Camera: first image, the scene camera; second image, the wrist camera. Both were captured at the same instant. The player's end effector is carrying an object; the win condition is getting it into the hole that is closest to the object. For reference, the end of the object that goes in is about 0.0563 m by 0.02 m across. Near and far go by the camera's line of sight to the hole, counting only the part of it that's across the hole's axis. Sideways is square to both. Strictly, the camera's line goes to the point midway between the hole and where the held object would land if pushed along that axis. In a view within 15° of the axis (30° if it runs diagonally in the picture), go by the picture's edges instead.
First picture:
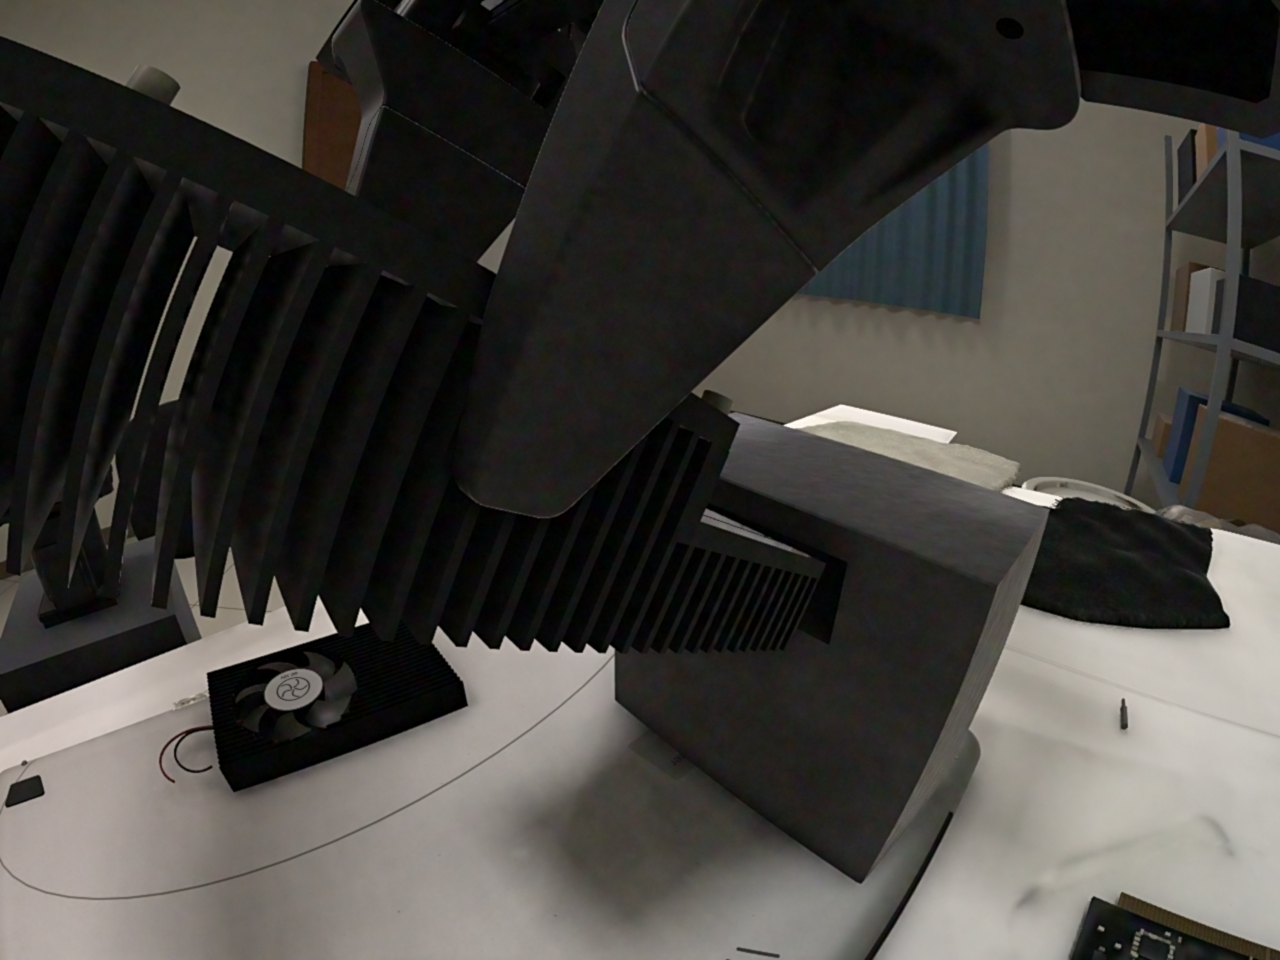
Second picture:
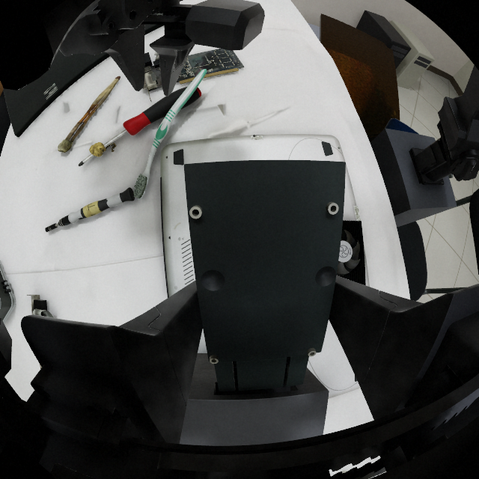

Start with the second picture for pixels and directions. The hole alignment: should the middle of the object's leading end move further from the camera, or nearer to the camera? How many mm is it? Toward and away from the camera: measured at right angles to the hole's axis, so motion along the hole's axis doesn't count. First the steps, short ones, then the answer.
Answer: The second picture: leading end at (260, 377), hole at (255, 387)
The first picture: leading end at (705, 555), hole at (738, 557)
Let g be the gap along the axis, d the offset away from the second picture's camera, and s the offset to the right in the second picture
s ≈ 3.3 mm
In the second picture it looks 6.8 mm out along the axis: 0.89 g + 0.46 d = 6.8
In the first picture it looks -3.5 mm across the axis (down is positive): 0.67 d - 0.74 s = -3.5
Solving: g = 8.5 mm, d = -1.6 mm
So: Further, 1.6 mm
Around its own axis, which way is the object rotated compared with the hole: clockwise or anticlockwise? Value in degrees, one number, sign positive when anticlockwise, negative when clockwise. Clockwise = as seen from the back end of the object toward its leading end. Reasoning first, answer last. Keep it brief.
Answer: Across its leading end, its midline runs from (219, 380) to (299, 373)
Matched to the hole, that would run from (219, 380) to (299, 372)
So it's rolled about 2° clockwise
So: -2
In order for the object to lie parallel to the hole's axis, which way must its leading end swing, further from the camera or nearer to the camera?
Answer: Nearer
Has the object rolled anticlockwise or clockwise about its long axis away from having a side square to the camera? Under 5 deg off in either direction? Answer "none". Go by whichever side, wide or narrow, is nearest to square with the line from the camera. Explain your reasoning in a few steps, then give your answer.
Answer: Across its leading end, its midline runs from (219, 380) to (299, 373)
Square to the camera, that would run from (219, 376) to (300, 377)
So it's rolled about 7° anticlockwise
So: Anticlockwise
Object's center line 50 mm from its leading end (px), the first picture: (542, 513)
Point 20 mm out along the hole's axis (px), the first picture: (677, 584)
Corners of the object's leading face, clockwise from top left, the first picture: (639, 478), (826, 563), (785, 650), (609, 548)
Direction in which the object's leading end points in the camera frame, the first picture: [0.62, 0.24, 0.74]
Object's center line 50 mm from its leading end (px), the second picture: (261, 325)
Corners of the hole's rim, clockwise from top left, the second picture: (215, 382), (290, 378), (298, 390), (213, 394)
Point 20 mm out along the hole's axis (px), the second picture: (255, 362)
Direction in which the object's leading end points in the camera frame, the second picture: [0.04, 0.94, 0.33]
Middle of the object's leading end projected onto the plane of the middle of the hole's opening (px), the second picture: (259, 388)
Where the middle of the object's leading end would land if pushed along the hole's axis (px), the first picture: (729, 545)
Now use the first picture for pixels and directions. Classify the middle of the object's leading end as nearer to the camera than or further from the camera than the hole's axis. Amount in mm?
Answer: Further, 1.1 mm
